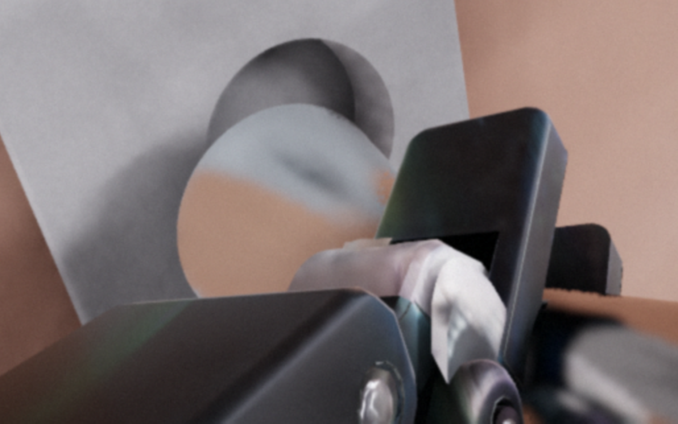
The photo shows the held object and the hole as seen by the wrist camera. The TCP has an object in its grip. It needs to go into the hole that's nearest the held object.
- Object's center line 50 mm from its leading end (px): (459, 318)
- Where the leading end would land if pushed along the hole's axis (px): (246, 181)
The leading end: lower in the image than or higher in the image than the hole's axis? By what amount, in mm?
Lower, 6 mm
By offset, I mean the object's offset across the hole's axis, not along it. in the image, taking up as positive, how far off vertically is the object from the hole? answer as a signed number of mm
-6 mm
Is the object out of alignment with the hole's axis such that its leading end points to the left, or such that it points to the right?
Left
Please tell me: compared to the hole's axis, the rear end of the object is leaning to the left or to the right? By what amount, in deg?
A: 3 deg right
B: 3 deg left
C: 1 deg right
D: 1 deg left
A
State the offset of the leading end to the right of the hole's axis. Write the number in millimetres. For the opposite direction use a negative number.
-15
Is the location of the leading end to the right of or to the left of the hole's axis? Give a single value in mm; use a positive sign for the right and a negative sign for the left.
-15
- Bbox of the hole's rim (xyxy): [205, 38, 394, 238]
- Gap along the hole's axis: 23 mm
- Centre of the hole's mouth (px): (306, 142)
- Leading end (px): (289, 218)
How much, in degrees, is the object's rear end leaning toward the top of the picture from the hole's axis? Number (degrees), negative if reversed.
4
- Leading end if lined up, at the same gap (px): (356, 172)
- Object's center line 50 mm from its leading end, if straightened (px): (443, 345)
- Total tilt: 5 deg
